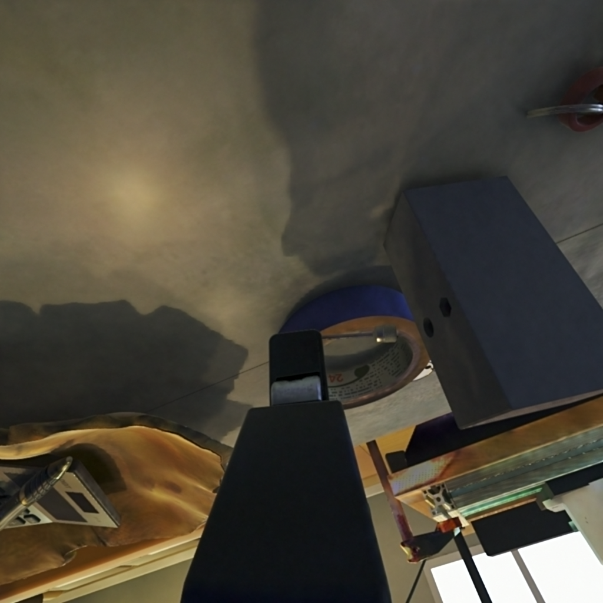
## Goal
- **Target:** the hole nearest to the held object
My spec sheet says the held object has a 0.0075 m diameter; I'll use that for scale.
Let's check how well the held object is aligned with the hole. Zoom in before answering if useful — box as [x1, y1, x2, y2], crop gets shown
[320, 250, 470, 400]
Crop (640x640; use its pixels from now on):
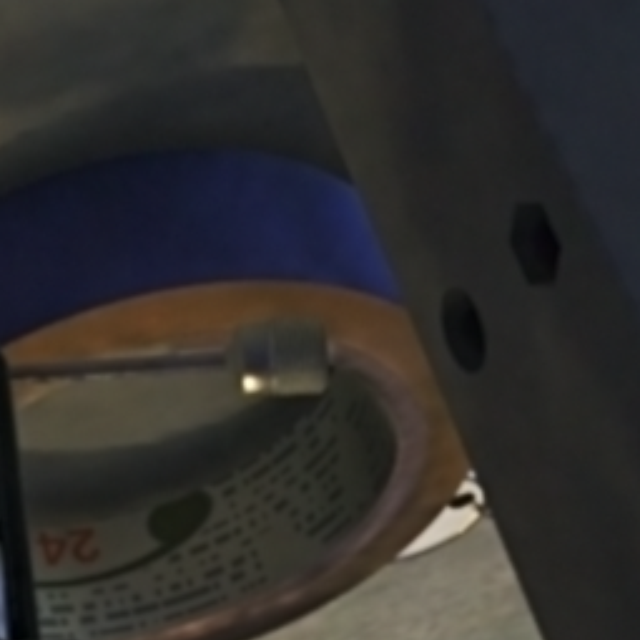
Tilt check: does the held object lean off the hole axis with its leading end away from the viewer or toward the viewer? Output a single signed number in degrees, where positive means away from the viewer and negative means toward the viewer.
-11
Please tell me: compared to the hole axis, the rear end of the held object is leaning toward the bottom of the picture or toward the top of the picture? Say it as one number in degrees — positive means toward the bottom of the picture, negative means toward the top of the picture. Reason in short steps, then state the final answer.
Leading end at [322, 354]
30 mm back along its center line: [16, 374]
If it were straight, that would be at [25, 412]
The difference has a component of 40.6 px toward the top of the picture
At about 10.37 px/mm, that's 40.6 / 10.37 = 3.9 mm
Its rear end leans asin(3.9 / 30) = 7° that way, so its leading end points toward the bottom of the picture
Answer: -7
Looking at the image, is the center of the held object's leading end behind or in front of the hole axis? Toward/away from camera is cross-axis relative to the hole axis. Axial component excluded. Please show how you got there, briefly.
Leading end at [322, 354], hole at [463, 330]
Gap along the axis ≈ 12.1 mm
Pushed straight in, it lands at [437, 331]
Its miss has a component of 25.1 px away from the viewer
Scale that way ≈ 4.73 px/mm
Offset = 25.1 / 4.73 = 5.3 mm
Answer: behind
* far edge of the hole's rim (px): [443, 334]
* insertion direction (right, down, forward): [0.98, -0.17, 0.12]
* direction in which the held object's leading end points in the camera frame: [0.99, -0.08, -0.09]
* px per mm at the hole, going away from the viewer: 4.9
